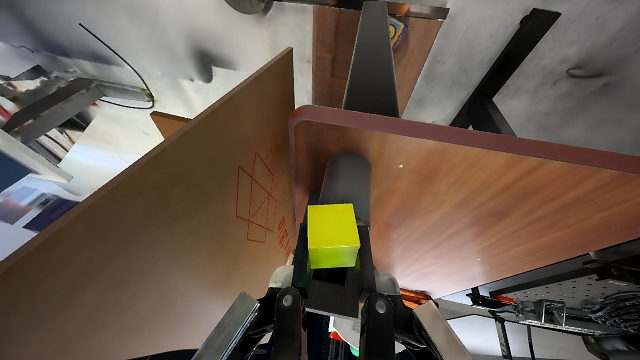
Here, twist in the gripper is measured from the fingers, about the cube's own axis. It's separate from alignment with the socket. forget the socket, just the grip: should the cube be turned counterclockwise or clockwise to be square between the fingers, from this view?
clockwise
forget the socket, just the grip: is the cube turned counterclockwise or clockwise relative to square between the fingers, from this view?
counterclockwise
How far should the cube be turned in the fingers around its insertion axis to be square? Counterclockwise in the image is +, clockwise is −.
-6°
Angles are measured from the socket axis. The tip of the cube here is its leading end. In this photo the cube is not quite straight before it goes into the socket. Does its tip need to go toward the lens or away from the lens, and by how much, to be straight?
Away from the lens, 5°
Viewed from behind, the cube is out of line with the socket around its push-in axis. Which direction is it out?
Counterclockwise
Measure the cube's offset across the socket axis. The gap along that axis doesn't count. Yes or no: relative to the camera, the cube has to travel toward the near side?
No
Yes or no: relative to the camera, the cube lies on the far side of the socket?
No
